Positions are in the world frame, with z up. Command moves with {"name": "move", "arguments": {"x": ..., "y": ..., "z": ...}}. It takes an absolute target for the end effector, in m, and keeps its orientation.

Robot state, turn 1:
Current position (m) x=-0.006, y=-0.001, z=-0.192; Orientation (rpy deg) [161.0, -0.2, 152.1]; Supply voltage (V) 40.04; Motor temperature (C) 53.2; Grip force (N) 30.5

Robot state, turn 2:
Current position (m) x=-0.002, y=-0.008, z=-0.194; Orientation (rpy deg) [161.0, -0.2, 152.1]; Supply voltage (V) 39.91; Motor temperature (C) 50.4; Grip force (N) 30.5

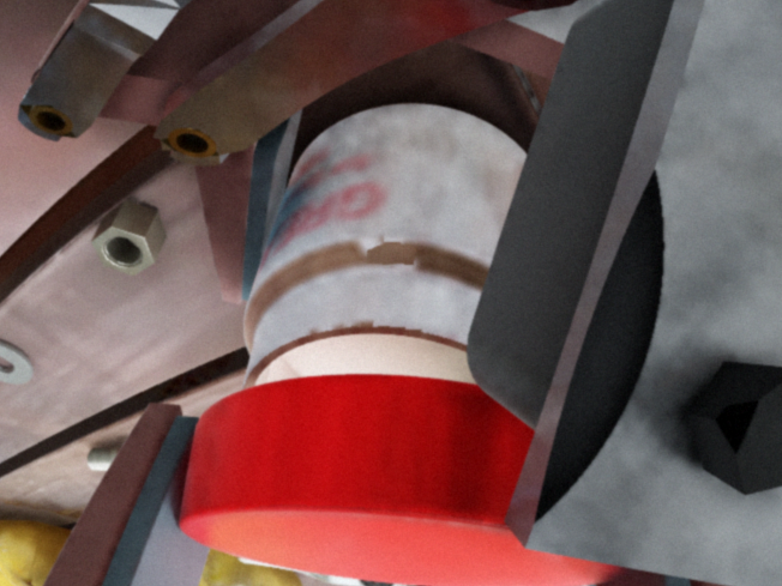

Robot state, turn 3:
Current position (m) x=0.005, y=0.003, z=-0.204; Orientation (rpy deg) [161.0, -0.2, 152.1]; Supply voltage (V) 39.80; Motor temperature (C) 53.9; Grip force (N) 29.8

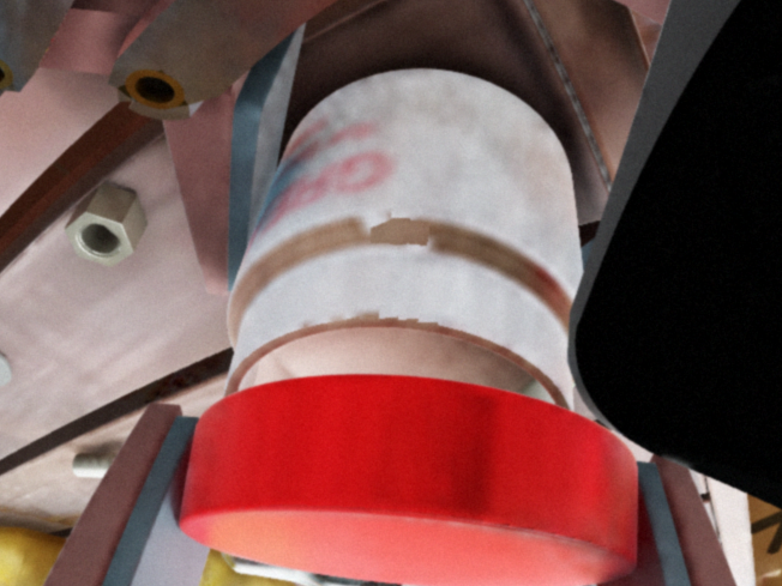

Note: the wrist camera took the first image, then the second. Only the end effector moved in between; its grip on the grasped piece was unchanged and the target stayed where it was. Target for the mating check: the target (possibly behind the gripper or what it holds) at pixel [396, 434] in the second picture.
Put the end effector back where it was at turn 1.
{"name": "move", "arguments": {"x": -0.006, "y": -0.001, "z": -0.192}}

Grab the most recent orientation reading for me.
[161.0, -0.2, 152.1]

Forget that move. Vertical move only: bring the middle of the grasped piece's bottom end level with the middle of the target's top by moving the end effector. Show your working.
Now at x=0.005, y=0.003, z=-0.204
Move by x=0.000, y=0.000, z=-0.009
x: 0.005 + 0.000 = 0.005
y: 0.003 + 0.000 = 0.003
z: -0.204 - 0.009 = -0.213
Answer: {"name": "move", "arguments": {"x": 0.005, "y": 0.003, "z": -0.213}}

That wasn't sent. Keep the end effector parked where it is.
{"name": "move", "arguments": {"x": 0.005, "y": 0.003, "z": -0.204}}
